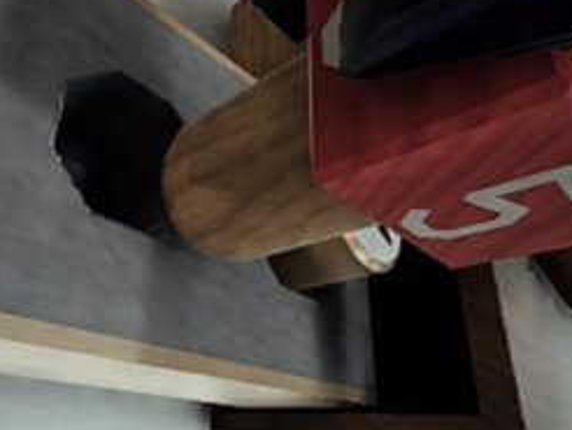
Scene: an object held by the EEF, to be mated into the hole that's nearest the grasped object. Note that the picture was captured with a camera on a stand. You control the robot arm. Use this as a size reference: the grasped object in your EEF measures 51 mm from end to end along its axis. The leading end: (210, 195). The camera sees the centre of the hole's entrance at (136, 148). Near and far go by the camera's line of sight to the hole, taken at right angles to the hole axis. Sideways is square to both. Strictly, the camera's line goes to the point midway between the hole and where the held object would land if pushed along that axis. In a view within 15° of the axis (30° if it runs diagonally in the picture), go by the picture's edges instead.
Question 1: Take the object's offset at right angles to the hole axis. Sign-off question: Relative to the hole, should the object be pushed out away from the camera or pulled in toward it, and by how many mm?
In toward the camera, 3 mm
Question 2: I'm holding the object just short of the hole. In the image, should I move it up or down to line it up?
up
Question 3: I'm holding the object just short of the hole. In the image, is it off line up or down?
down
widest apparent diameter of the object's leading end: 134 px
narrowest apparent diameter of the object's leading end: 90 px
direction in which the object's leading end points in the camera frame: [-0.69, 0.27, 0.67]
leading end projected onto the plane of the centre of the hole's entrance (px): (182, 207)
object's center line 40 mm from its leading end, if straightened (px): (458, 84)
